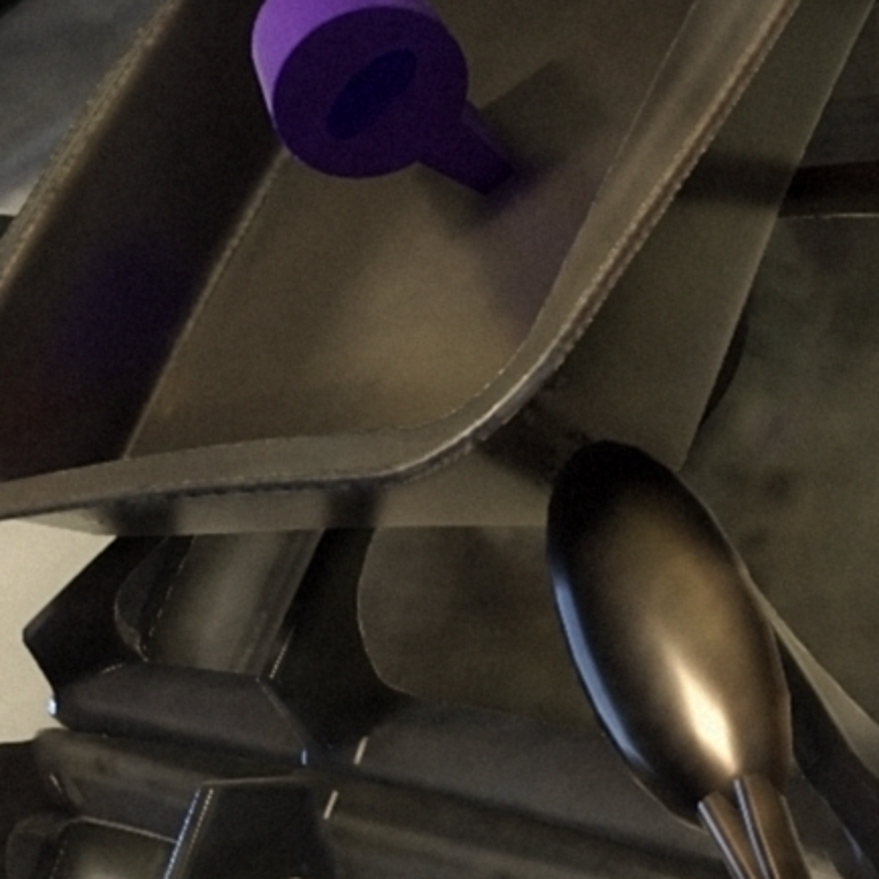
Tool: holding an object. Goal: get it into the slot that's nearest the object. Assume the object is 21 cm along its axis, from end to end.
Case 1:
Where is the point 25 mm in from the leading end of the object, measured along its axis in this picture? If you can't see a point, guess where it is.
[643, 588]
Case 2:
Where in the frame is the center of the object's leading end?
[576, 452]
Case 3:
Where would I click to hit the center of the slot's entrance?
[371, 94]
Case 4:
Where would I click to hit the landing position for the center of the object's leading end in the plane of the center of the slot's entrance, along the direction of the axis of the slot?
[387, 87]
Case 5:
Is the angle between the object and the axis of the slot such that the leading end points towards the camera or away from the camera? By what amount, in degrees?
0°
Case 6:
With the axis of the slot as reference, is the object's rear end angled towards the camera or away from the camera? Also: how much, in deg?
0°
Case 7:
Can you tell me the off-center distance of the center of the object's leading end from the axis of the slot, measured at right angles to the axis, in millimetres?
3.2
